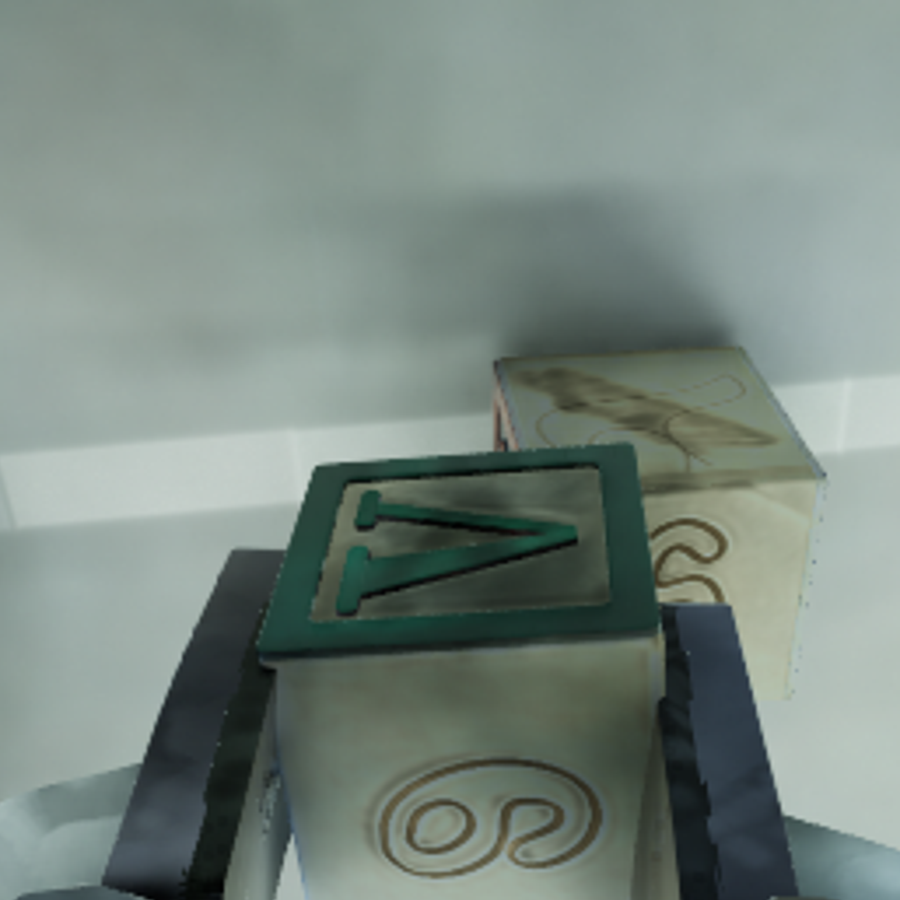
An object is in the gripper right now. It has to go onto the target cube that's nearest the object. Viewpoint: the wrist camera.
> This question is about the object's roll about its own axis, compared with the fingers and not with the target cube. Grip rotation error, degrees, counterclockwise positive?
+6°
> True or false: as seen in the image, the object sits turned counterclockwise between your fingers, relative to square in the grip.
True
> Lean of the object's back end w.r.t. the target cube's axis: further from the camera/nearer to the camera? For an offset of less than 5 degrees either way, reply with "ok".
Nearer
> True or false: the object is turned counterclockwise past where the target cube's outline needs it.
True
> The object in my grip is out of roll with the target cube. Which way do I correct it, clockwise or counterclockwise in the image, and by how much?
Clockwise, by 4°.
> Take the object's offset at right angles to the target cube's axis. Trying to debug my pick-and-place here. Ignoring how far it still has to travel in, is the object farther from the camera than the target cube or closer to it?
Closer
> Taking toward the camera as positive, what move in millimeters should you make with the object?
-12.4 mm
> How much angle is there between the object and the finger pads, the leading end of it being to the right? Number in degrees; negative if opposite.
0
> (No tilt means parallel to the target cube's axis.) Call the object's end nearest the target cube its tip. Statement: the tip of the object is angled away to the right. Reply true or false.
true
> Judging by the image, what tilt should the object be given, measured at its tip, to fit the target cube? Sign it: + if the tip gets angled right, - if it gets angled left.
-7°
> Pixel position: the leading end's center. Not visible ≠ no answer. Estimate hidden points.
(485,591)
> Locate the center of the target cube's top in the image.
(670,606)
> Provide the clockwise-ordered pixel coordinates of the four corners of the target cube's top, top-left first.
(529,494), (831,475), (792,703), (524,726)
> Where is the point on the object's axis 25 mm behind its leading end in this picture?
(472,762)
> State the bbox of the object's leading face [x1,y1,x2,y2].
[312, 440, 643, 725]
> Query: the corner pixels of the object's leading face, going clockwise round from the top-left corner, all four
(312,457), (634,440), (643,713), (355,725)
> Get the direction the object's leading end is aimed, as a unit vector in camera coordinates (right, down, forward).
[0.03, -0.46, 0.89]
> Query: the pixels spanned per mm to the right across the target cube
9.6
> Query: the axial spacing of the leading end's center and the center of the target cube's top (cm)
0.49 cm
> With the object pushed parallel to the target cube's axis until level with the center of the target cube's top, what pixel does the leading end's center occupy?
(480,561)
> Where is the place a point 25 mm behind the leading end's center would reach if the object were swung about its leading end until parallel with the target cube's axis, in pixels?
(521,783)
